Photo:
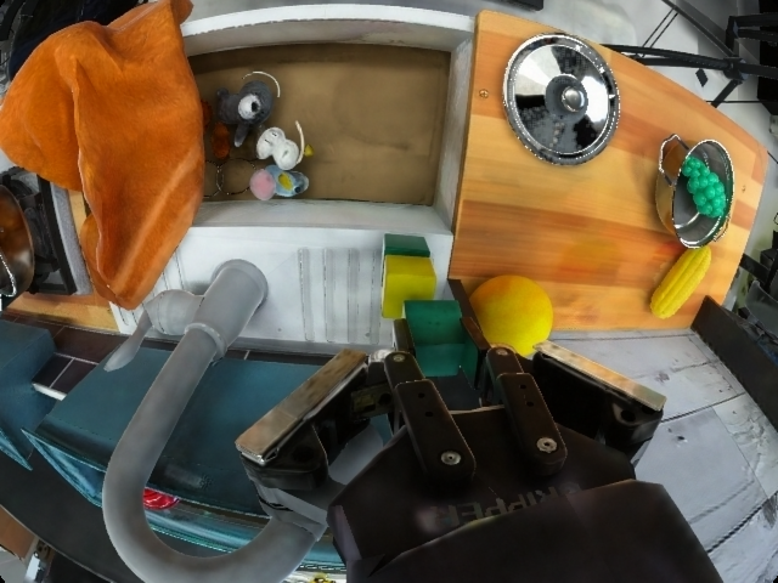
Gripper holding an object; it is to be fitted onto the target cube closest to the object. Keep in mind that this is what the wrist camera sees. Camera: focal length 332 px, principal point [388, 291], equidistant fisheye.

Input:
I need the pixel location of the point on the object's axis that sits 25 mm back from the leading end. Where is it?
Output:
[433, 354]
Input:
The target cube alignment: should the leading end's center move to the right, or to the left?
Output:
left
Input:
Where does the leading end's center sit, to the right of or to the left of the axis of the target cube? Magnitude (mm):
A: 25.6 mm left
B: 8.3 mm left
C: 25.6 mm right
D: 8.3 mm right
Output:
D
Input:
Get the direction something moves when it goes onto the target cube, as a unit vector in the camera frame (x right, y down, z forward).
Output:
[-0.03, -0.50, 0.87]
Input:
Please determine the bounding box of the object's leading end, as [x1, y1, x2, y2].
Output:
[399, 299, 458, 334]
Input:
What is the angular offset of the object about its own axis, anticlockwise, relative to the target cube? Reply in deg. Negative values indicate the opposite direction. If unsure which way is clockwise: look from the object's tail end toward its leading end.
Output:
2
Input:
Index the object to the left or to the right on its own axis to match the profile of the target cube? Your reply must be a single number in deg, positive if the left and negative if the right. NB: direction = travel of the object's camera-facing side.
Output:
-2
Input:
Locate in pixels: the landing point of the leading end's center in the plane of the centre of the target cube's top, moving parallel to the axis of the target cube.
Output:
[424, 306]
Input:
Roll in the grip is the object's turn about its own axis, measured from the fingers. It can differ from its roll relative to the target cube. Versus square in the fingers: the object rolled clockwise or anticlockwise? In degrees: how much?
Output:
clockwise, 2°
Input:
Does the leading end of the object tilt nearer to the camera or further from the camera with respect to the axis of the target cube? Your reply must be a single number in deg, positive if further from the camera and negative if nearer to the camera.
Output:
-14
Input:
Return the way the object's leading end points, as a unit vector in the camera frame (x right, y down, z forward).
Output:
[-0.05, -0.69, 0.72]
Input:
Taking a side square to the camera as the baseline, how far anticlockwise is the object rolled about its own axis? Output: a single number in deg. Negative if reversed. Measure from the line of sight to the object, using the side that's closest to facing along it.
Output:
-14
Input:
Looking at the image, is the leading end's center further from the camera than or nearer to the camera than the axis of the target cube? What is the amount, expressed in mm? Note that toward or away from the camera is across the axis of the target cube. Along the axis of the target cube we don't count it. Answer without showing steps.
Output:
further, 6.9 mm
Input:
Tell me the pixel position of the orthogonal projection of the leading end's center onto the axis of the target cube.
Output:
[410, 310]
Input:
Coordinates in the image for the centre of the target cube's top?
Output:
[408, 299]
